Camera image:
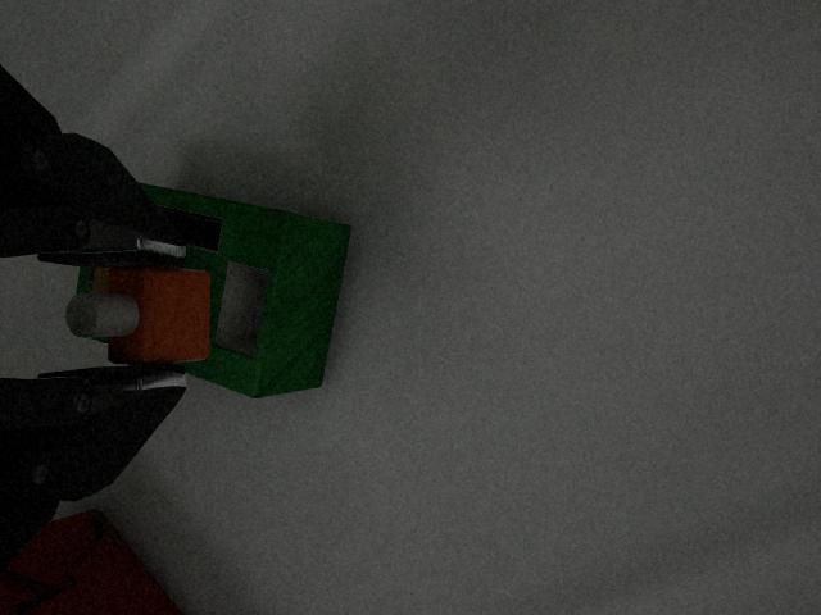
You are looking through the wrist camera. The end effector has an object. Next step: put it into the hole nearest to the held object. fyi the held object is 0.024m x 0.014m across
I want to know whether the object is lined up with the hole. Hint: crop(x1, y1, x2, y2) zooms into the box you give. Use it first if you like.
crop(50, 120, 350, 420)
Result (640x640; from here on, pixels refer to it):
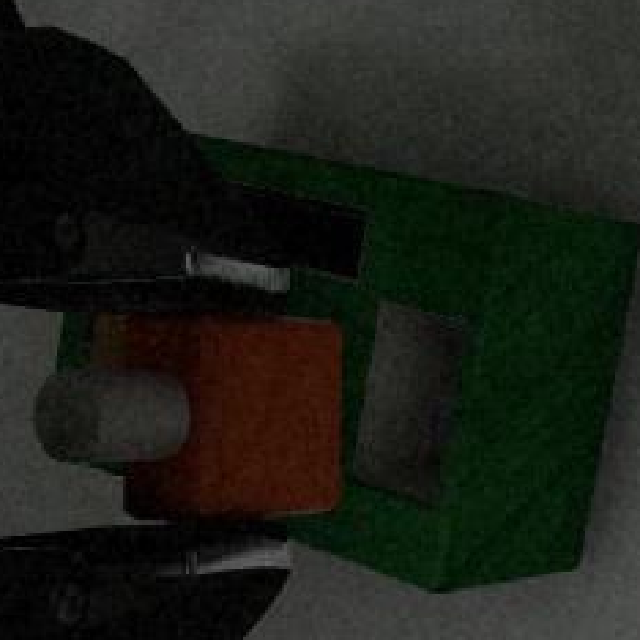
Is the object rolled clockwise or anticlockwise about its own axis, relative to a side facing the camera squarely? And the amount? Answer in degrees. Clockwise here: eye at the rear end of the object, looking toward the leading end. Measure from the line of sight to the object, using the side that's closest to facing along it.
1 degree clockwise
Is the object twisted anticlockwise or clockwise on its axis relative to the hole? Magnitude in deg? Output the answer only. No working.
12 degrees anticlockwise
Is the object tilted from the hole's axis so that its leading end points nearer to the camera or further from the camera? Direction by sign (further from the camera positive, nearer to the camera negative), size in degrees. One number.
5
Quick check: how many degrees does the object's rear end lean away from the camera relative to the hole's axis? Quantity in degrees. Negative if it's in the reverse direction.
-5
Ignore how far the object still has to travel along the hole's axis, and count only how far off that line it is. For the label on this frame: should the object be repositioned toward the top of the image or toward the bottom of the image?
Top
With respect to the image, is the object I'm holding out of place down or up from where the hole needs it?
down
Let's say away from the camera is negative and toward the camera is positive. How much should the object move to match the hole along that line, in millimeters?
-1.6 mm
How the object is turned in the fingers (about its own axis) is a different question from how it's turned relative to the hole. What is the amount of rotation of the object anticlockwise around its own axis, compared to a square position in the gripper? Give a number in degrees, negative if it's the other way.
-1
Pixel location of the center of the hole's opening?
(404, 401)
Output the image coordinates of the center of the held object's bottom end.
(307, 415)
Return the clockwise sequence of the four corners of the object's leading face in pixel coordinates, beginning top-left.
(268, 326), (349, 325), (346, 507), (265, 503)
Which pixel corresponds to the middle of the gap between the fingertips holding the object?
(189, 415)
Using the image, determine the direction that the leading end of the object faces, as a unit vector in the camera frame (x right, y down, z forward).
[0.38, 0.01, 0.93]
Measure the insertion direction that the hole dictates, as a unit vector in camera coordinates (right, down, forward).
[0.45, 0.01, 0.89]
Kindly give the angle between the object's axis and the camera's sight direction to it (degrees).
41
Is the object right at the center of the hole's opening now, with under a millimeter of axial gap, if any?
no
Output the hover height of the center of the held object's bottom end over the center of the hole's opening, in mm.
19.7
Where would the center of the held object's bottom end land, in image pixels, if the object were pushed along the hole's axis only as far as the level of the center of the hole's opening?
(412, 415)
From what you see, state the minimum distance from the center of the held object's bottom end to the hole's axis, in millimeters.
2.5
